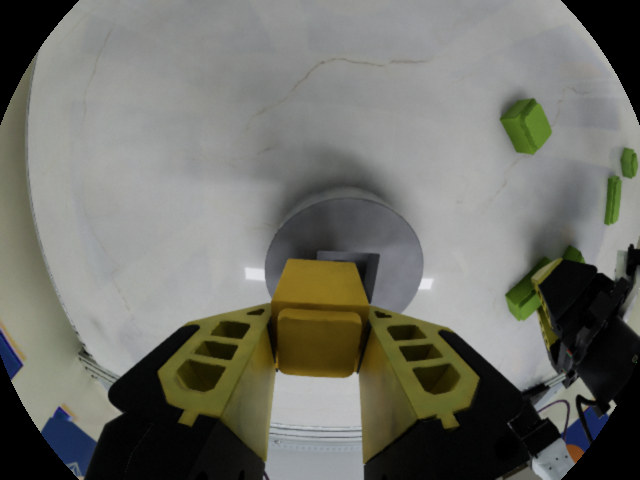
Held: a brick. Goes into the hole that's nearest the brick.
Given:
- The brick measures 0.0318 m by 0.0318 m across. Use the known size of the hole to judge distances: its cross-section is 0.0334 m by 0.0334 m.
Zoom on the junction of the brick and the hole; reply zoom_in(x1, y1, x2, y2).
zoom_in(210, 220, 420, 430)
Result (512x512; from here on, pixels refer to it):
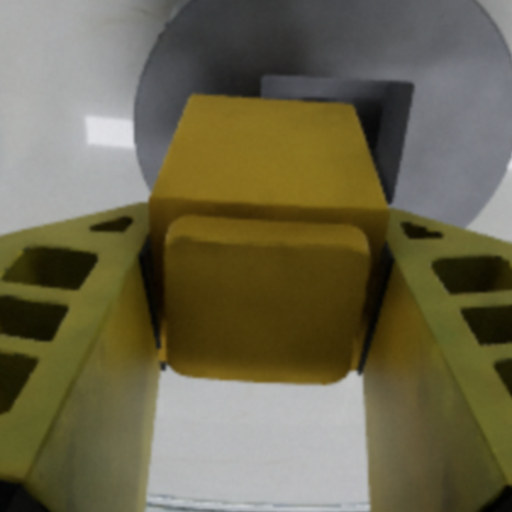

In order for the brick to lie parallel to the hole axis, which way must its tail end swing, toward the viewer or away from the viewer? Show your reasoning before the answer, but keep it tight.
Leading end at [267, 172]
30 mm back along its center line: [264, 262]
If it were straight, that would be at [264, 277]
The difference has a component of 14.1 px toward the viewer
At about 4.58 px/mm, that's 14.1 / 4.58 = 3.1 mm
Its tail end leans asin(3.1 / 30) = 6° that way, so its leading end points away from the viewer
Final answer: Away

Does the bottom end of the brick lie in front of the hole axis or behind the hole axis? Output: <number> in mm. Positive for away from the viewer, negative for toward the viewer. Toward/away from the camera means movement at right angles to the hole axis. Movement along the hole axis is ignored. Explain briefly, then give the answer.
Leading end at [267, 172], hole at [332, 145]
Gap along the axis ≈ 15.3 mm
Pushed straight in, it lands at [268, 134]
Its miss has a component of 15.7 px toward the viewer
Scale that way ≈ 3.81 px/mm
Offset = 15.7 / 3.81 = 4.1 mm
Final answer: -4.1

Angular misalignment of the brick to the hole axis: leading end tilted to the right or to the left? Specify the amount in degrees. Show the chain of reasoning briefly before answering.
Leading end at [267, 172]
30 mm back along its center line: [264, 262]
If it were straight, that would be at [264, 277]
The difference has a component of 1.7 px to the right
At about 6.45 px/mm, that's 1.7 / 6.45 = 0.3 mm
Its tail end leans asin(0.3 / 30) = 1° that way, so its leading end points to the left
Final answer: Left, 1°

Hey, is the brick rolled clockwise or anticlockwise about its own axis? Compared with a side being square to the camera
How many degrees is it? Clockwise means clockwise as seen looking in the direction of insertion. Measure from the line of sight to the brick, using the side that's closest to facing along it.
Clockwise, 2°

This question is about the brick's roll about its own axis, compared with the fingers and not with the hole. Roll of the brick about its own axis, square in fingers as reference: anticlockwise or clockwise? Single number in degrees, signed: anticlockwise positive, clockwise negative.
-1

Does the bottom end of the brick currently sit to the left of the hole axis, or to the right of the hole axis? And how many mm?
Left, 14.1 mm

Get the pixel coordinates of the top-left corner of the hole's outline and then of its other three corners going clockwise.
[261, 74], [415, 82], [392, 205], [255, 201]

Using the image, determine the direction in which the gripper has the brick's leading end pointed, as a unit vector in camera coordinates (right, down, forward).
[0.01, -0.27, 0.96]

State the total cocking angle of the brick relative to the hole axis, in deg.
6°
